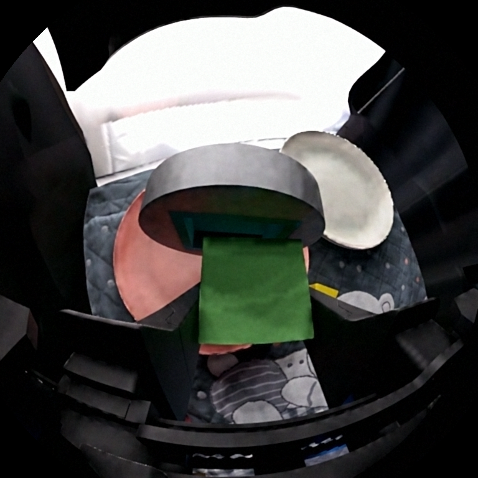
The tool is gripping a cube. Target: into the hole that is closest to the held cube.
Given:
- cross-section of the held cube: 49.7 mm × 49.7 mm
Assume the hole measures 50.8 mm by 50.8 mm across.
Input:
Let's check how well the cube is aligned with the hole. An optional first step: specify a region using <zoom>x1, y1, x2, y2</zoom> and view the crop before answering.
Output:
<zoom>100, 190, 350, 440</zoom>
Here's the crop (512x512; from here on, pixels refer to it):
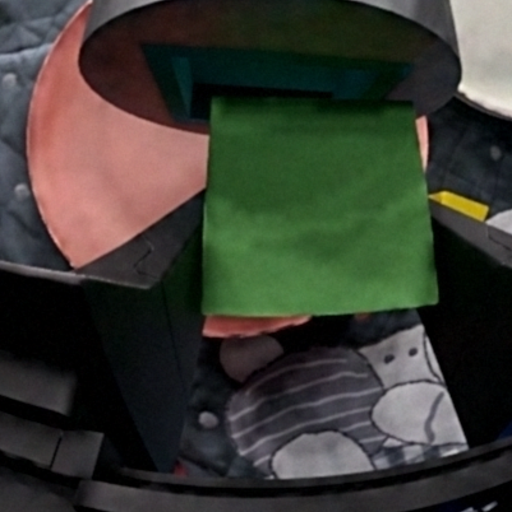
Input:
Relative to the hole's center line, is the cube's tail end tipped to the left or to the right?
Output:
right
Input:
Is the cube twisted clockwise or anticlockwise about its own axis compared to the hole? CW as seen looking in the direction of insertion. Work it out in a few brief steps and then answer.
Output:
Across its leading end, its midline runs from [219, 136] to [385, 138]
Matched to the hole, that would run from [218, 134] to [383, 140]
So it's rolled about 3° anticlockwise
Final answer: anticlockwise
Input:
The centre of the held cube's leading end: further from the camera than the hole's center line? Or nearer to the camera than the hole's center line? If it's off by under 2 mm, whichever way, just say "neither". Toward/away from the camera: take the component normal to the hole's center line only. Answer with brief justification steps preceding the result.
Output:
Leading end at [304, 137], hole at [268, 99]
Gap along the axis ≈ 10.1 mm
Pushed straight in, it lands at [304, 105]
Its miss has a component of 5.0 px further from the camera
Scale that way ≈ 1.09 px/mm
Offset = 5.0 / 1.09 = 4.6 mm
Final answer: further
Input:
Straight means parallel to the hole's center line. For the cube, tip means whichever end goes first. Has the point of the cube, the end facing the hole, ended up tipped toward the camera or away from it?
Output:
Away from it
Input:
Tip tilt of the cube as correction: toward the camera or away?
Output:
As correction, the tip should be tilted 9° toward the camera.
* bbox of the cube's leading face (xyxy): [211, 94, 413, 165]
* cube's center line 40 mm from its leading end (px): [308, 276]
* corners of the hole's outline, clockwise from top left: [170, 56], [383, 72], [332, 126], [189, 118]
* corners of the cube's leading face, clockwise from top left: [211, 94], [413, 99], [364, 165], [224, 164]
